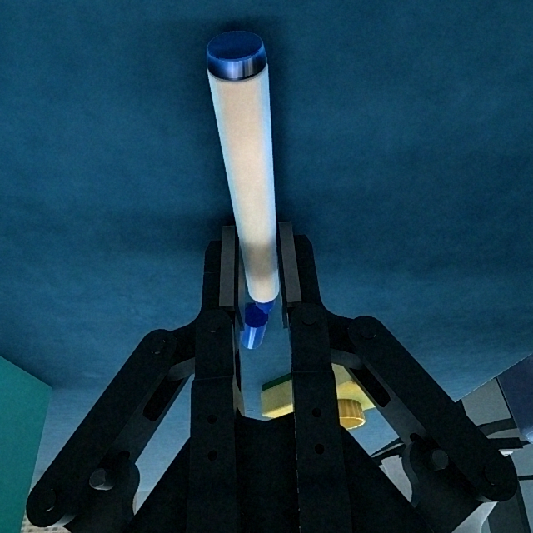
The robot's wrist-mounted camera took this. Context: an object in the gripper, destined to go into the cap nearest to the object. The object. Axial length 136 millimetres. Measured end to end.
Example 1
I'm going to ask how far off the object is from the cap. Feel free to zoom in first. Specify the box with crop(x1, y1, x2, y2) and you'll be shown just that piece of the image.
crop(210, 250, 310, 350)
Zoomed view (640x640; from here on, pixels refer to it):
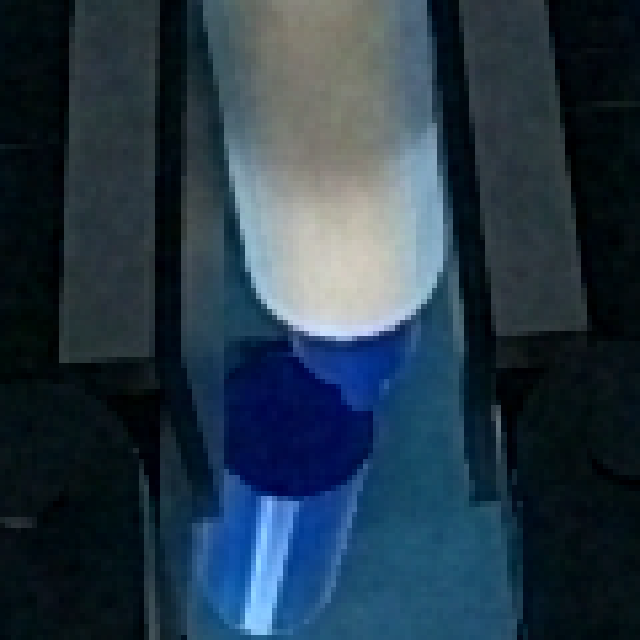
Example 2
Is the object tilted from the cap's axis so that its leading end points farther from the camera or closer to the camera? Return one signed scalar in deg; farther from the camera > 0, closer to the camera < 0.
3.0
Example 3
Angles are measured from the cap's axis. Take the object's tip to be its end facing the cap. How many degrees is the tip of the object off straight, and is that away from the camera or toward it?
3.0°, away from the camera
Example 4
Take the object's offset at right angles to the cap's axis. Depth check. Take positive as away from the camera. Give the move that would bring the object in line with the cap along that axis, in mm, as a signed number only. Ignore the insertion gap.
-1.0
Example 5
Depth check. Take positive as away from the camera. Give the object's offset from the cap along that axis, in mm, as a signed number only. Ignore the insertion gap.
+1.0
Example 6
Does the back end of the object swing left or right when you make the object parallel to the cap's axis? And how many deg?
8.5 degrees right
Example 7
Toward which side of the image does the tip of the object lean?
Right
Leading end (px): (362, 388)
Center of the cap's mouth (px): (291, 423)
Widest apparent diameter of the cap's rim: 156 px
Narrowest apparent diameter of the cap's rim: 137 px
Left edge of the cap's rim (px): (215, 408)
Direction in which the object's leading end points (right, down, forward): [0.05, 0.55, 0.83]
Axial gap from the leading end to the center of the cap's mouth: 6.5 mm
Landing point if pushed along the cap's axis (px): (354, 424)
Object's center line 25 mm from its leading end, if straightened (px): (395, 227)
